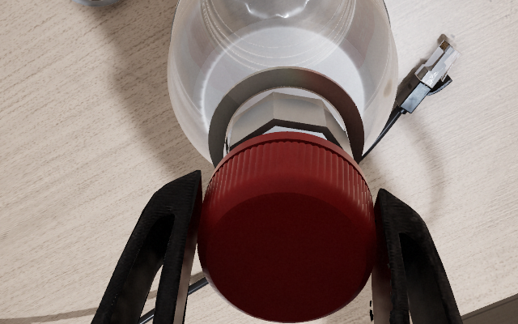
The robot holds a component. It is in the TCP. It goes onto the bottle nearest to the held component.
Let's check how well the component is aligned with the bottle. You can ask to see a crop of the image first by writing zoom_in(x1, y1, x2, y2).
zoom_in(180, 80, 420, 320)
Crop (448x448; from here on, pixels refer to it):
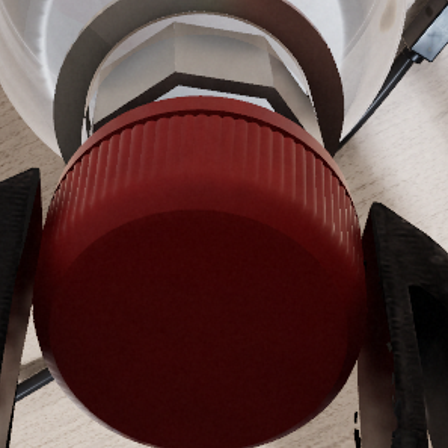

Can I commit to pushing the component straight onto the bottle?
Not yet. Tilt the component's rear end 3 degrees to the right, pivoting on its leading end. Move the component 3.3 mm nearer to the camera. Then push it straight on.

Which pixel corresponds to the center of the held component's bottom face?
(202, 234)

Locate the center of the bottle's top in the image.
(202, 185)

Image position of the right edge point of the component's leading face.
(357, 230)

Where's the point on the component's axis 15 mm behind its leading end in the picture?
(197, 324)

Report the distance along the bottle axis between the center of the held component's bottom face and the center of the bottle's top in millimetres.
4.1 mm

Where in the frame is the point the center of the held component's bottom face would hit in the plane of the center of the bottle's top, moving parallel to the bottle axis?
(200, 213)

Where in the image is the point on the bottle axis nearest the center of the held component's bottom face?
(203, 205)

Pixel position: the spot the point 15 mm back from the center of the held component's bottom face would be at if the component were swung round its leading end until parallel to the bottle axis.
(206, 323)

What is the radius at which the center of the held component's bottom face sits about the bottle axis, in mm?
3.3 mm
